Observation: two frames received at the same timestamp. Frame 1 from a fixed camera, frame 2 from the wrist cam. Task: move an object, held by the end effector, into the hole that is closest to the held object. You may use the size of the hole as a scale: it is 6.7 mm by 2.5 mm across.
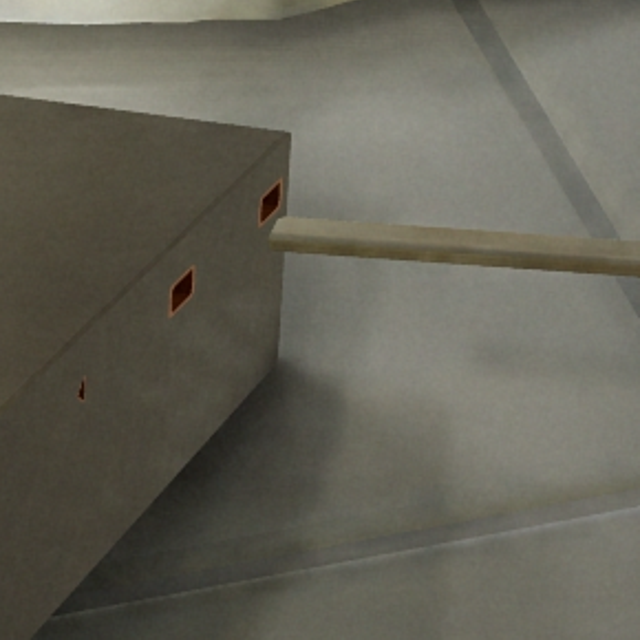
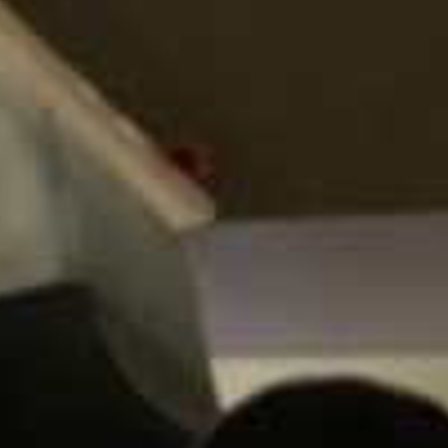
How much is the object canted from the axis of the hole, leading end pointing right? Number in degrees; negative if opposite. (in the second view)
3
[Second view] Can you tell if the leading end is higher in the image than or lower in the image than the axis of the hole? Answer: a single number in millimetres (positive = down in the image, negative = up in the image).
8.8
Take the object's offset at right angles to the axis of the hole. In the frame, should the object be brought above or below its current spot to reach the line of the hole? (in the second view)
Above
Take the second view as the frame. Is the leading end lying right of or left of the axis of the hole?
Right
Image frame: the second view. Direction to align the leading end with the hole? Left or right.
Left
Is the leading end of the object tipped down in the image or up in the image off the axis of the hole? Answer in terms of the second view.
Up
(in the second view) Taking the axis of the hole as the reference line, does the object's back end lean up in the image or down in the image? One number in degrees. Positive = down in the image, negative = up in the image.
3
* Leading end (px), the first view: (273,233)
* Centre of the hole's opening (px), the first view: (182,291)
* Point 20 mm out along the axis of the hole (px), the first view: (394,321)
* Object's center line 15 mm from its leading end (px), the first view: (439,244)
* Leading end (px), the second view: (186,218)
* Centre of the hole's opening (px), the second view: (160,162)
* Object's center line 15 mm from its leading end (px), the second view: (118,157)
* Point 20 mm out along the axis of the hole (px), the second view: (83,67)
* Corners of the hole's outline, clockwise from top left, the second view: (123,150), (197,145), (198,174), (124,179)
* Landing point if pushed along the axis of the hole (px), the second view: (221,260)
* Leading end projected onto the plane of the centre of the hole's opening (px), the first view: (171,219)
